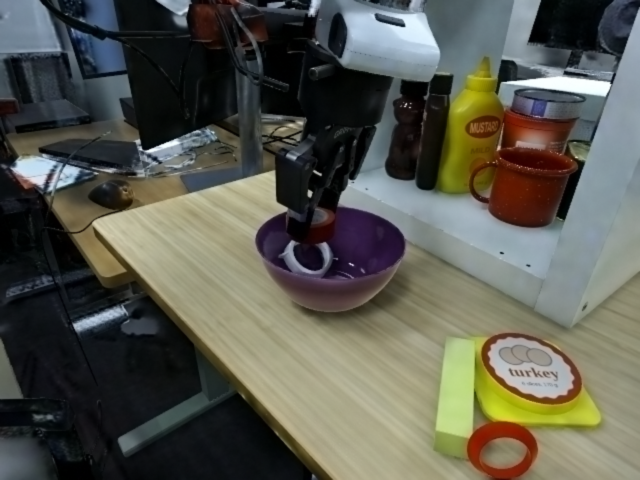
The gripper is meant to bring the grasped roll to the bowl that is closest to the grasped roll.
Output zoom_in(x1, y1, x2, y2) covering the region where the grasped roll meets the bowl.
zoom_in(130, 90, 460, 420)
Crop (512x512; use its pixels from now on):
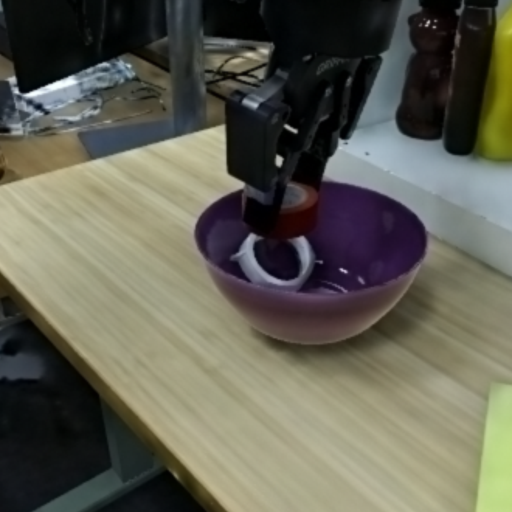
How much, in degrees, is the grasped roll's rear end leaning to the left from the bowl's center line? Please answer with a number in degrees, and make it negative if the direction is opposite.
1
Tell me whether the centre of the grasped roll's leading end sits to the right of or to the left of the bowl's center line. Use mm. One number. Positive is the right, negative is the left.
-20.8
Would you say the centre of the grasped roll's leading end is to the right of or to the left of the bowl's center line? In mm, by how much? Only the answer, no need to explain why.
Left, 20.8 mm
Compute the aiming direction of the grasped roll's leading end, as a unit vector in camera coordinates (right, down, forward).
[-0.01, 0.87, 0.50]
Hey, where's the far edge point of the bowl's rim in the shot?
(310, 180)
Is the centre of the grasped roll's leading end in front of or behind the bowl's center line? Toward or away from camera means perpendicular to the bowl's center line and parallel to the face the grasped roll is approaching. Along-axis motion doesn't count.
Behind
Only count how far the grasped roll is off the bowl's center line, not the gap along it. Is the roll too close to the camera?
No.
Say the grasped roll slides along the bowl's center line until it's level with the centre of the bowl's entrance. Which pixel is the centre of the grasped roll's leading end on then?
(280, 223)
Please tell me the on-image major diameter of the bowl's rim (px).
229 px
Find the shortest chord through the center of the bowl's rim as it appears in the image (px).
112 px
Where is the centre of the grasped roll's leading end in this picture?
(280, 220)
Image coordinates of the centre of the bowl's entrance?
(311, 228)
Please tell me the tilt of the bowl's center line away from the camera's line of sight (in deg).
61 degrees
